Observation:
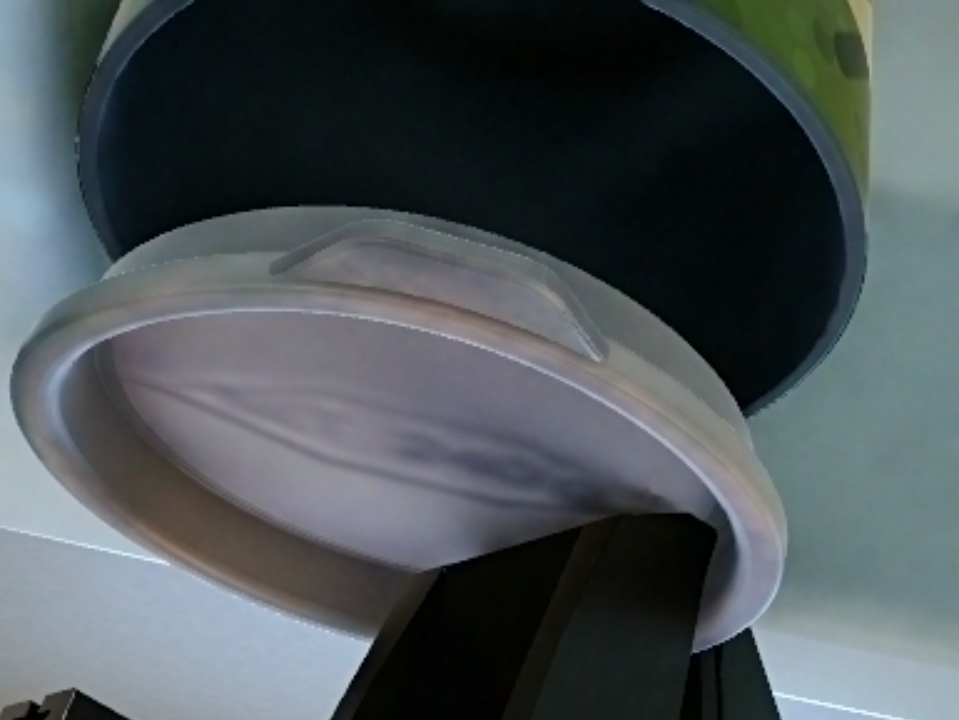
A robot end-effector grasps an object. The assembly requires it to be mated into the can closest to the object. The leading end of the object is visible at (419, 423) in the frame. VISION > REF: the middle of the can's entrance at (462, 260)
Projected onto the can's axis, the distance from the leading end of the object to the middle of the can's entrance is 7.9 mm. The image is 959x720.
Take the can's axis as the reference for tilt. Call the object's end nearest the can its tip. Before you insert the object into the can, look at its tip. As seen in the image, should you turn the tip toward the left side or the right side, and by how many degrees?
The left side, 3 degrees
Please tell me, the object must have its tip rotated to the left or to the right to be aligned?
To the left.
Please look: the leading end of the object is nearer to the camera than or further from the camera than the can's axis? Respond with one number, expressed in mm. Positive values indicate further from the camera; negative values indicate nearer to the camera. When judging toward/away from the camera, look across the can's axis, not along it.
+13
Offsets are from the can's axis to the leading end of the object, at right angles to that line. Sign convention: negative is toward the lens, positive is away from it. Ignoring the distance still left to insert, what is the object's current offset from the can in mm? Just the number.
13
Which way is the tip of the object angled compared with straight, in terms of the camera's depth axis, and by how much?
Toward the camera, 4°
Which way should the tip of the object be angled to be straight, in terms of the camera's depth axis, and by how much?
Away from the camera, 4°
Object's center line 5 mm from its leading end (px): (405, 473)
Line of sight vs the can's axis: 51°
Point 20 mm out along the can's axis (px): (418, 469)
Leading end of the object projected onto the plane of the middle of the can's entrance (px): (434, 349)
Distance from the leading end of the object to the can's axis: 13 mm
